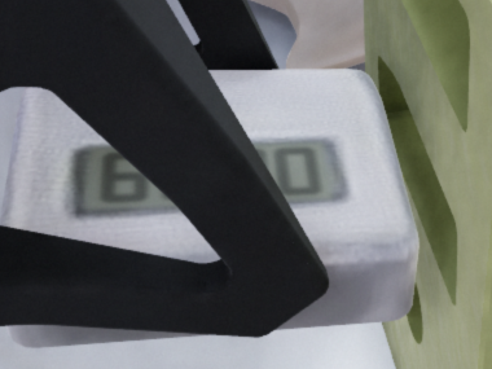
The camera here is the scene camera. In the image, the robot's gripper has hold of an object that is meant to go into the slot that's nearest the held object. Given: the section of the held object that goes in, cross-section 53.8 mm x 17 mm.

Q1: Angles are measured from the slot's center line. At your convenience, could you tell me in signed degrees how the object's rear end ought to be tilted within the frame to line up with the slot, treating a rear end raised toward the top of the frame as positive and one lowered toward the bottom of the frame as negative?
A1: -6°
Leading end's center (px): (391, 174)
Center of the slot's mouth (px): (413, 161)
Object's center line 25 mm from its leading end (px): (243, 180)
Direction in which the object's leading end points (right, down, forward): [0.96, -0.05, 0.28]
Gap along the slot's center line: 4.3 mm
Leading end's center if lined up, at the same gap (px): (389, 165)
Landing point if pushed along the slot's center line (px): (416, 170)
